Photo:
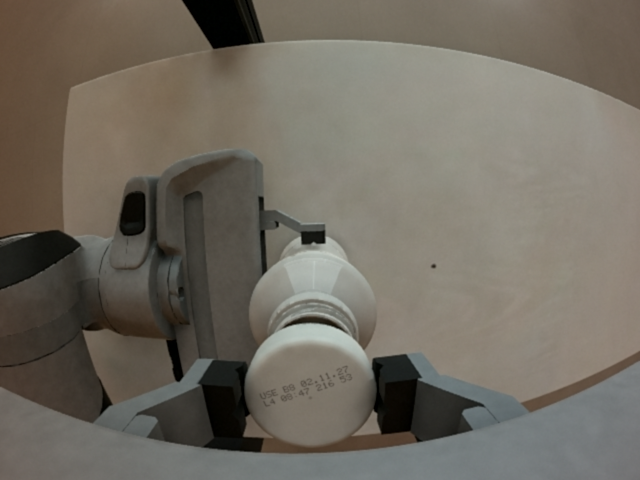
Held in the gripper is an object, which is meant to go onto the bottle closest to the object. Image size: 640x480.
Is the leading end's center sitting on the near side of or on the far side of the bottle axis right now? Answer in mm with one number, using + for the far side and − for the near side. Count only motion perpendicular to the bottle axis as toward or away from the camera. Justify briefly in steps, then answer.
Leading end at (310, 379), bottle at (312, 352)
Gap along the axis ≈ 23.3 mm
Pushed straight on, it lands at (311, 348)
Its miss has a component of 4.2 px to the near side
Scale that way ≈ 2.25 px/mm
Offset = 4.2 / 2.25 = 1.9 mm
Answer: -1.9
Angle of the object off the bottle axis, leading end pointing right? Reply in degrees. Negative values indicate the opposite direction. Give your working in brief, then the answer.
Leading end at (310, 379)
10 mm back along its center line: (310, 394)
If it were straight, that would be at (310, 397)
The difference has a component of 0.1 px right
At about 3.48 px/mm, that's 0.1 / 3.48 = 0.0 mm
Its tail end leans asin(0.0 / 10) = 0° that way
Answer: 0
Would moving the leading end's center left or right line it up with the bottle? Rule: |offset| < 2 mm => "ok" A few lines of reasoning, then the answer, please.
Leading end at (310, 379), bottle at (312, 352)
Gap along the axis ≈ 23.3 mm
Pushed straight on, it lands at (311, 348)
Its miss has a component of 1.5 px left
Scale that way ≈ 2.57 px/mm
Offset = 1.5 / 2.57 = 0.6 mm
Answer: ok
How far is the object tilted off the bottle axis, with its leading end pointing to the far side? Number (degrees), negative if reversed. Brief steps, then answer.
Leading end at (310, 379)
10 mm back along its center line: (310, 394)
If it were straight, that would be at (310, 397)
The difference has a component of 2.7 px to the near side
At about 2.72 px/mm, that's 2.7 / 2.72 = 1.0 mm
Its tail end leans asin(1.0 / 10) = 6° that way, so its leading end points to the far side
Answer: +6
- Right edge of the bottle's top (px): (355, 352)
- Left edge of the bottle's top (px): (270, 351)
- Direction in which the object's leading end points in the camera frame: [-0.02, 0.00, 1.00]
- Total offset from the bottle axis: 1.9 mm
